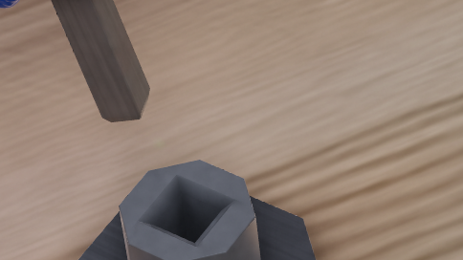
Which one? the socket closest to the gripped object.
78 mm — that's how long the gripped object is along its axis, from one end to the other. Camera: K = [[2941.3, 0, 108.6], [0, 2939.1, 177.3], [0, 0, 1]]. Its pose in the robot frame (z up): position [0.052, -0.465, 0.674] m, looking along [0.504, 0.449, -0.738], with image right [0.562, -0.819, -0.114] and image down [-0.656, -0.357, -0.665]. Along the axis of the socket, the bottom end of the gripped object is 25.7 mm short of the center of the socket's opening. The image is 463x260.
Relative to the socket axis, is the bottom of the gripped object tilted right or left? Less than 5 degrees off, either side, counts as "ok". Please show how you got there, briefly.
Bottom at (129, 111)
20 mm back along its center line: (92, 24)
If it were straight, that would be at (117, 33)
The difference has a component of 23.3 px left
At about 5.72 px/mm, that's 23.3 / 5.72 = 4.1 mm
Its rear end leans asin(4.1 / 20) = 12° that way, so its bottom points right
=> Right

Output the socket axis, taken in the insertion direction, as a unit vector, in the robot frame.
[0.00, 0.00, -1.00]

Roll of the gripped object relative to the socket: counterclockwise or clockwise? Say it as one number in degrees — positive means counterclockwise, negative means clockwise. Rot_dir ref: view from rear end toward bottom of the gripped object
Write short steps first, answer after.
Across its bottom, its midline runs from (111, 113) to (148, 109)
Matched to the socket, that would run from (114, 108) to (145, 114)
So it's rolled about 22° counterclockwise
=> 22

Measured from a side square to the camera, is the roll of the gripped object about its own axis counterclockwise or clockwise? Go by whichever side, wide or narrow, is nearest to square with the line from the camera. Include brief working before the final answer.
Across its bottom, its midline runs from (111, 113) to (148, 109)
Square to the camera, that would run from (111, 119) to (148, 103)
So it's rolled about 28° clockwise
=> Clockwise

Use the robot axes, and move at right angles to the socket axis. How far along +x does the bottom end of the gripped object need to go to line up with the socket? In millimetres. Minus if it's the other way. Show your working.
Move right ≈ 7.5 mm, along [0.64, -0.76, 0.00]
Move farther from the camera ≈ -2.7 mm, along [0.76, 0.64, 0.00]
x: 7.5 × 0.64 + -2.7 × 0.76 = 2.7 mm
=> 2.7

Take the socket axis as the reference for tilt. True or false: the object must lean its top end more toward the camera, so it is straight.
True

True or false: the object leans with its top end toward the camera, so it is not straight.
False

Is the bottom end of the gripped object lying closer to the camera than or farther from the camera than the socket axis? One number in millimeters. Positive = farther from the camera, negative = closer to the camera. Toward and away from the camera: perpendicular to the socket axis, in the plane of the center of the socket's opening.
2.7

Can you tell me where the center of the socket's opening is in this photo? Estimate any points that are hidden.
(186, 210)

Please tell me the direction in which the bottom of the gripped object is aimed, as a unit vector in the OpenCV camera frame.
[0.33, 0.75, 0.58]

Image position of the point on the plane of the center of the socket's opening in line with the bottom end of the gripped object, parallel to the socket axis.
(144, 205)
